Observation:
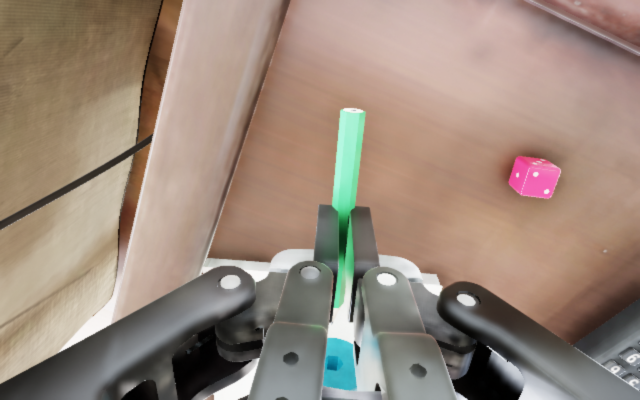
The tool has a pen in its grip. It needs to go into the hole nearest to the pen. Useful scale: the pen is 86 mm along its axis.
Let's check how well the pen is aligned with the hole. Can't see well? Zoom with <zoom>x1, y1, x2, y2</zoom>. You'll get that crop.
<zoom>270, 300, 370, 400</zoom>
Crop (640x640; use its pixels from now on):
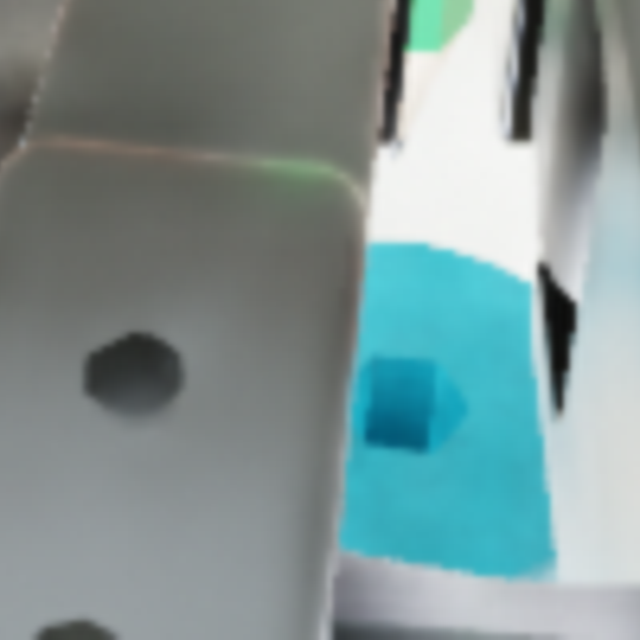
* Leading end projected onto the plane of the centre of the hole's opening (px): (362, 429)
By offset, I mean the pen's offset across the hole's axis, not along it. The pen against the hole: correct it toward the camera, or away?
away
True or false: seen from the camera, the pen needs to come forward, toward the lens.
False
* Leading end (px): (392, 160)
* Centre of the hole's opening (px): (403, 402)
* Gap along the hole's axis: 23.2 mm
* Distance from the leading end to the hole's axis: 3.7 mm
